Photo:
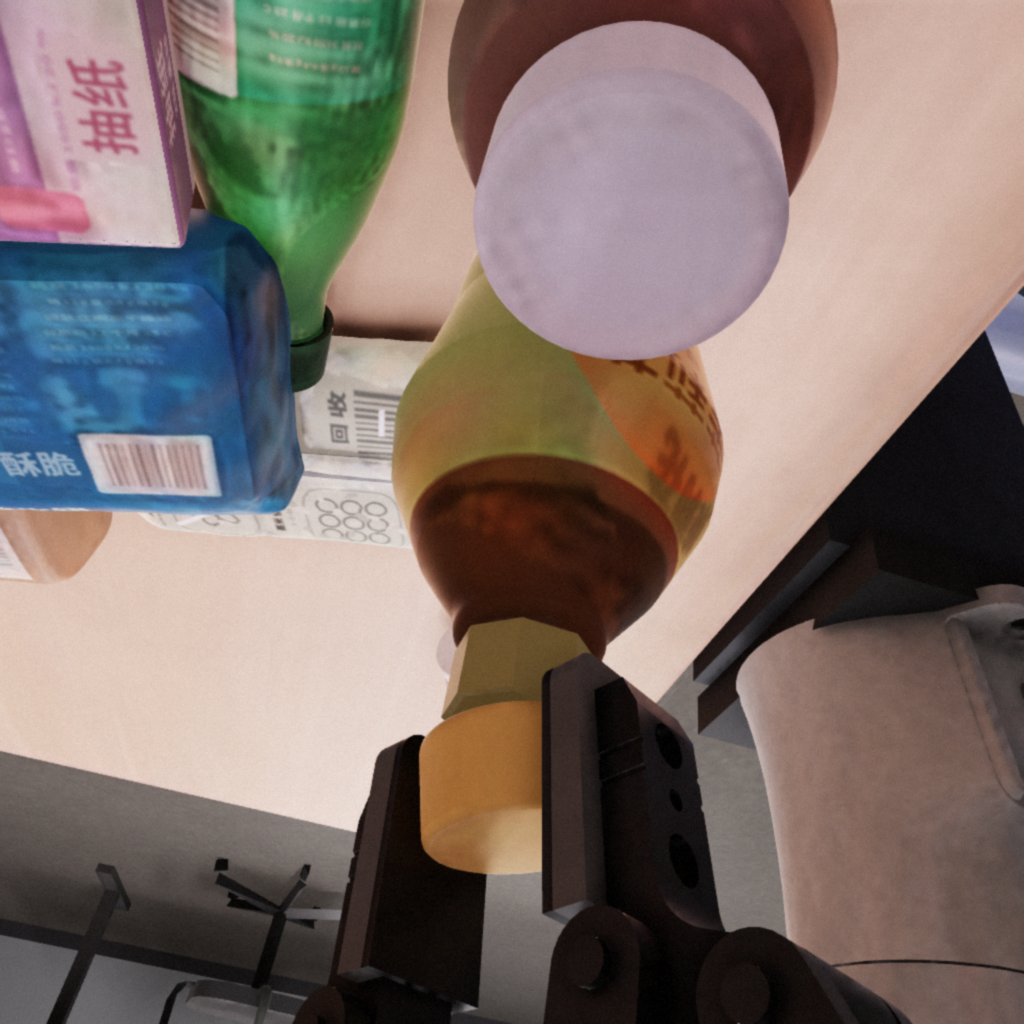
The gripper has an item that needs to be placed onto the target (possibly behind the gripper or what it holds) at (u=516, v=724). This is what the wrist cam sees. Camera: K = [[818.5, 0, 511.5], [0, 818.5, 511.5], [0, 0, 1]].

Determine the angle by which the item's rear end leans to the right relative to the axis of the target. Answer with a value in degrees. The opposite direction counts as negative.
11.7
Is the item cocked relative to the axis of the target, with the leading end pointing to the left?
yes
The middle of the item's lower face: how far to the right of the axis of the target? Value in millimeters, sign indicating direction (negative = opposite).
0.0
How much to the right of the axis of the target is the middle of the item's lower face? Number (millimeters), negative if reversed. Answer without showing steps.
0.0
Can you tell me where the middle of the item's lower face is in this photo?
(514, 743)
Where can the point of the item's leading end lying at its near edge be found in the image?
(520, 697)
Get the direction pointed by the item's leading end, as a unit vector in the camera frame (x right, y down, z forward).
[-0.07, -0.75, 0.66]
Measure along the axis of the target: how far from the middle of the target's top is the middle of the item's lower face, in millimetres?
3.4 mm
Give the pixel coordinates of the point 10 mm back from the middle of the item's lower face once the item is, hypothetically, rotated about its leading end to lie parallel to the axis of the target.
(505, 802)
